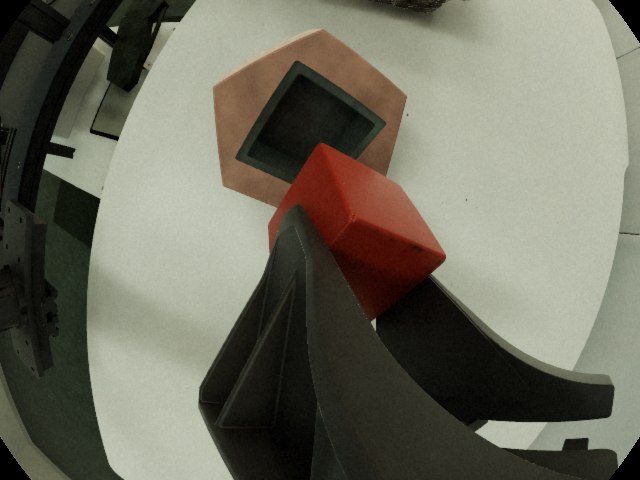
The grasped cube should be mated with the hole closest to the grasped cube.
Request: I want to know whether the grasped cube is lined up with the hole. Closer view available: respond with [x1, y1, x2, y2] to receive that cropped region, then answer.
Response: [140, 0, 480, 340]
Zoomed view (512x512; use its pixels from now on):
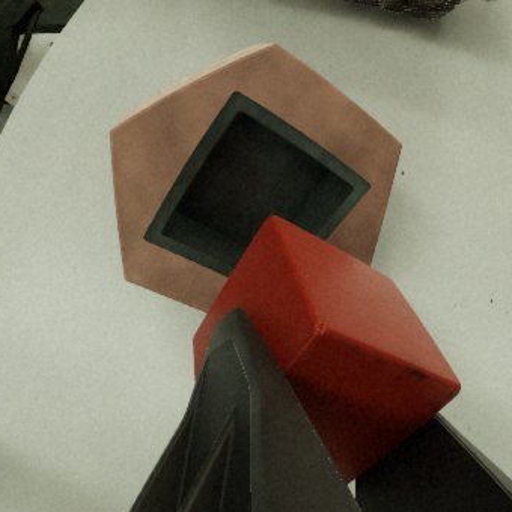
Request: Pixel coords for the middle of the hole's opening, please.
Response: (258, 207)
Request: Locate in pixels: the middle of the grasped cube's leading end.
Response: (292, 306)
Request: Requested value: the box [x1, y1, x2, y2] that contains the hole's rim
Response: [160, 109, 355, 287]
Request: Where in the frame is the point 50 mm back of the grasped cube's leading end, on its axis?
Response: (337, 432)
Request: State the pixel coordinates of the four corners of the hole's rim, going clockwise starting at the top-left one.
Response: (239, 109), (355, 188), (273, 287), (160, 233)
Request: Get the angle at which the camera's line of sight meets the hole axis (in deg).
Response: 25 degrees
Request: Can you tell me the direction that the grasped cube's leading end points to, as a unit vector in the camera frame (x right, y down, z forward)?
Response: [-0.18, -0.70, 0.69]
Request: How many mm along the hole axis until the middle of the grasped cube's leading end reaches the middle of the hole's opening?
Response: 29 mm
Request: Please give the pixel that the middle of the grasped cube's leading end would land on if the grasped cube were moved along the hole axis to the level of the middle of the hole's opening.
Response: (275, 261)
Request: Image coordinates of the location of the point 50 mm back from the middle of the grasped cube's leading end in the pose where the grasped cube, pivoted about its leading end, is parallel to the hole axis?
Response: (338, 432)
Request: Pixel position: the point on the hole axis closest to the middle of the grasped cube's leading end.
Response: (274, 245)
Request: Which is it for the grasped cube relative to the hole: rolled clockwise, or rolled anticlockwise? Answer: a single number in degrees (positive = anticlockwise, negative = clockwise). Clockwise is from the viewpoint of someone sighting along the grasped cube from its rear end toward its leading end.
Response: 4
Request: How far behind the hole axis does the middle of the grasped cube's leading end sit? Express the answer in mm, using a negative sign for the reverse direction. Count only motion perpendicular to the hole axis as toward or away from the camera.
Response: 24
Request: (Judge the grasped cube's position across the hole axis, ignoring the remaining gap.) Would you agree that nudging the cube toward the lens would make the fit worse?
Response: No
